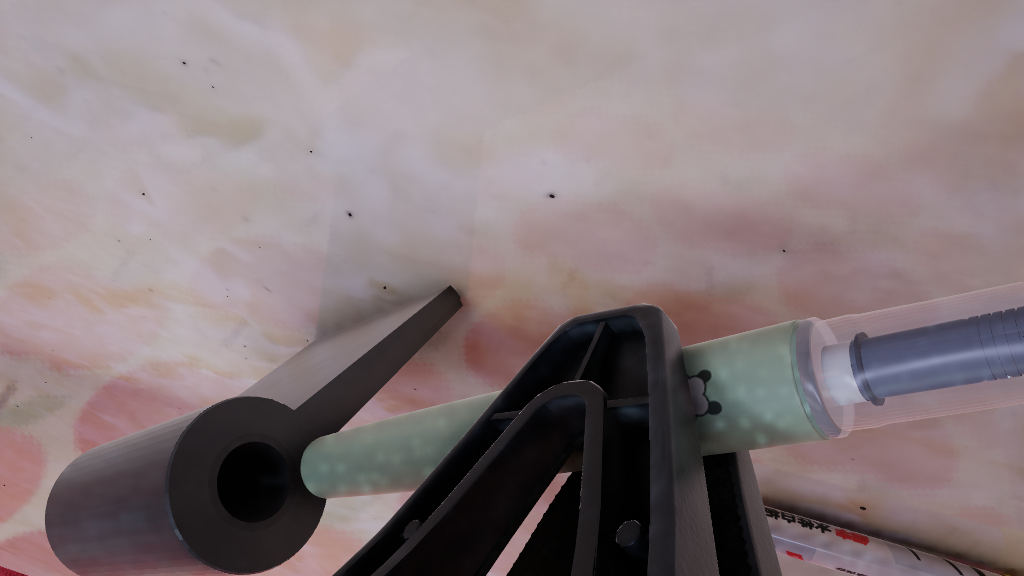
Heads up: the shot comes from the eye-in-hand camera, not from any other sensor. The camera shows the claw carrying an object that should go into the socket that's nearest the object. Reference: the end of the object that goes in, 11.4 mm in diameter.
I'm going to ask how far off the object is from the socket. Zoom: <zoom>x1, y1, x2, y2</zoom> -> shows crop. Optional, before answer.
<zoom>200, 266, 510, 576</zoom>
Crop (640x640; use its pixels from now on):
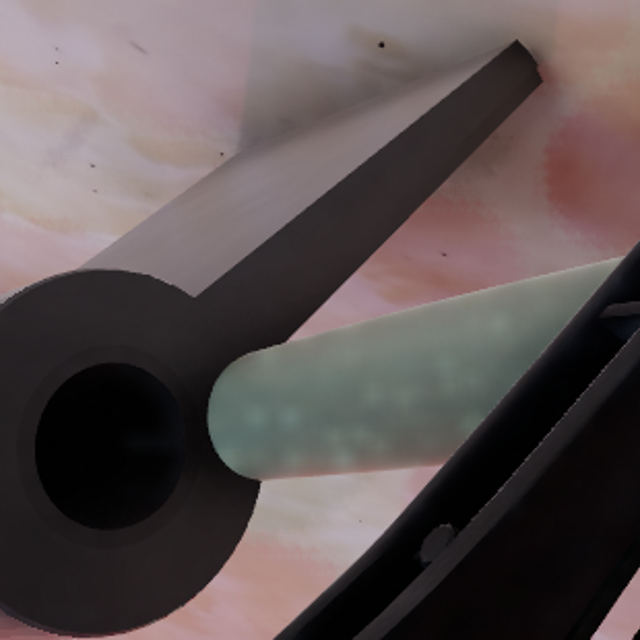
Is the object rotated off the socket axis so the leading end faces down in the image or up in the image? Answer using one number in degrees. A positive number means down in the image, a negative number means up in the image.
-1
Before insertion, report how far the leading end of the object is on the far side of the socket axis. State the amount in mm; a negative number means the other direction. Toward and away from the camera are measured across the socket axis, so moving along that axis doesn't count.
9.5
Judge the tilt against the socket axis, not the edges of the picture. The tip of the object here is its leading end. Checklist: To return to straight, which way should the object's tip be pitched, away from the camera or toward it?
The tip should be pitched 3° away from the camera.
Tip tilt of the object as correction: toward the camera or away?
As correction, the tip should be tilted 3° away from the camera.
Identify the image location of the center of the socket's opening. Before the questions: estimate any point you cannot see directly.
(113, 444)
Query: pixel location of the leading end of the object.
(251, 417)
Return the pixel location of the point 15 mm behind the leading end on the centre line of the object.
(375, 394)
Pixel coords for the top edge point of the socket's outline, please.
(102, 363)
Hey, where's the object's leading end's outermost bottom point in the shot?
(260, 480)
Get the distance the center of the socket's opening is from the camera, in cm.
12.6 cm
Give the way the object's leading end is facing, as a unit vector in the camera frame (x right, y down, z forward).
[-0.76, 0.26, 0.60]
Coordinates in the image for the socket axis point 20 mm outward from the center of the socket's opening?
(264, 413)
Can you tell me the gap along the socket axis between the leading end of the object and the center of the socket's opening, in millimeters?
4.0 mm
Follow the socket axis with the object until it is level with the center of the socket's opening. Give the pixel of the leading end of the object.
(223, 423)
